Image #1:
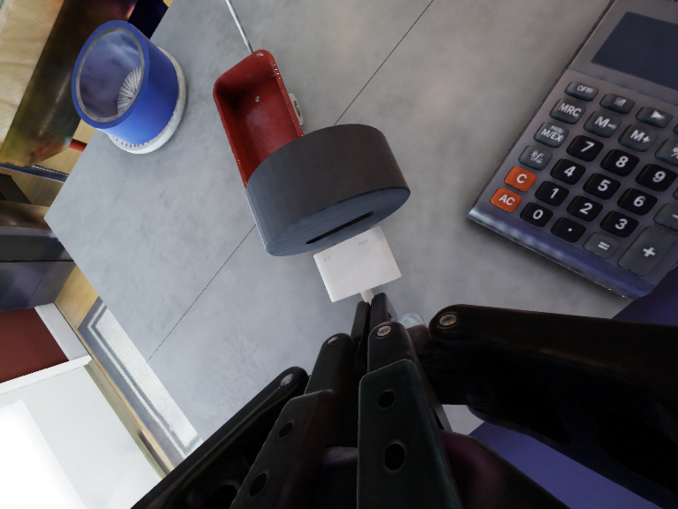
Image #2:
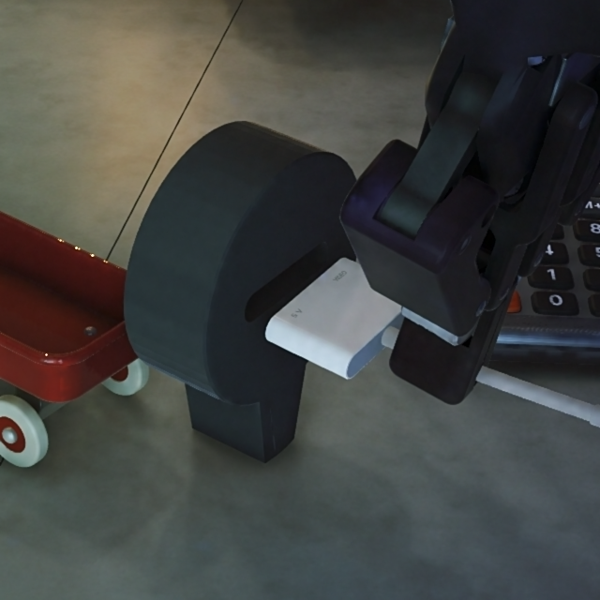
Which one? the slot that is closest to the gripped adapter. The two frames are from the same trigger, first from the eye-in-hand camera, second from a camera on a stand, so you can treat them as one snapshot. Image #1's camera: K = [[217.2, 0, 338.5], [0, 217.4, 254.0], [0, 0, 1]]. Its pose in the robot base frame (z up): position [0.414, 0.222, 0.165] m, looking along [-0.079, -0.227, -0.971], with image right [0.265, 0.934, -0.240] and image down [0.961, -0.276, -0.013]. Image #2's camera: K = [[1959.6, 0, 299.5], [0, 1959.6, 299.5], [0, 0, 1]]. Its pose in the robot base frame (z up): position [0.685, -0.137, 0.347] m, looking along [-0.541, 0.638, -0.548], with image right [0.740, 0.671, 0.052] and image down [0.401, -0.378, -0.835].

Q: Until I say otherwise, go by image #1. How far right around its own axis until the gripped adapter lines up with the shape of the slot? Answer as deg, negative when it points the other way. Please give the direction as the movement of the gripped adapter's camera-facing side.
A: 4
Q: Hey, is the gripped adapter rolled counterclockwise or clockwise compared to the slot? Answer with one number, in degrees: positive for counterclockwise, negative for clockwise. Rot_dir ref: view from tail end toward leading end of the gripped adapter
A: 4
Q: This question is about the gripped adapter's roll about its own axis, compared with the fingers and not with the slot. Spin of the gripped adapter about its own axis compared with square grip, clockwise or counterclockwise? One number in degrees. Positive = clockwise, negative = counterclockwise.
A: -3
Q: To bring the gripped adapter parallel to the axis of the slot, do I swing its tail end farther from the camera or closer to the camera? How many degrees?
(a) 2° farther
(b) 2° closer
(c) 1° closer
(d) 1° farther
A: b
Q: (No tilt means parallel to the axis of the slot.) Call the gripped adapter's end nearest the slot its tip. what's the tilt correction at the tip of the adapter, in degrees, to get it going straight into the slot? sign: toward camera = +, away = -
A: -2°
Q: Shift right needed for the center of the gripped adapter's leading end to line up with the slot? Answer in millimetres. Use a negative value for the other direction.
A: 0
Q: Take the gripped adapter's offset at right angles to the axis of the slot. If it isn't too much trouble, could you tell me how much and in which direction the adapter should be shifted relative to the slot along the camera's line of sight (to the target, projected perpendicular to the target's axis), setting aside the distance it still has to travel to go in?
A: 2 mm toward the camera
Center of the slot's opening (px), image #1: [339, 228]
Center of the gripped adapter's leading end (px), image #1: [345, 241]
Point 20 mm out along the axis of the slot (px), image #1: [355, 265]
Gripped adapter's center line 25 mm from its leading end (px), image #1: [364, 287]
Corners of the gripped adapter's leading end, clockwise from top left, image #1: [311, 256], [378, 225], [380, 226], [317, 255]
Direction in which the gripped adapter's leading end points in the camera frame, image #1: [-0.38, -0.92, 0.08]
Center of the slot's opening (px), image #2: [287, 281]
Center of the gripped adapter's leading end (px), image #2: [306, 298]
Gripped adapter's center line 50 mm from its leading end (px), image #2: [463, 371]
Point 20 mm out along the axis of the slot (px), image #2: [348, 307]
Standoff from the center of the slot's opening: 7 mm
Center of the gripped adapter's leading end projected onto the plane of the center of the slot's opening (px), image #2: [286, 289]
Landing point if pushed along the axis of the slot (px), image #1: [340, 229]
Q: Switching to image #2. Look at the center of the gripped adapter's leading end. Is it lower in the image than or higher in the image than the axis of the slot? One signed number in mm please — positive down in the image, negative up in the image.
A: 2
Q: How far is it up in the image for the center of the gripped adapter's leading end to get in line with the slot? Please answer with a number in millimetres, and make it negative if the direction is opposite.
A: 2
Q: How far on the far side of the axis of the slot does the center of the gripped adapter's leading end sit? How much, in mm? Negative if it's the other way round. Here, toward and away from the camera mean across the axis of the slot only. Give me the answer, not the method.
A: 1
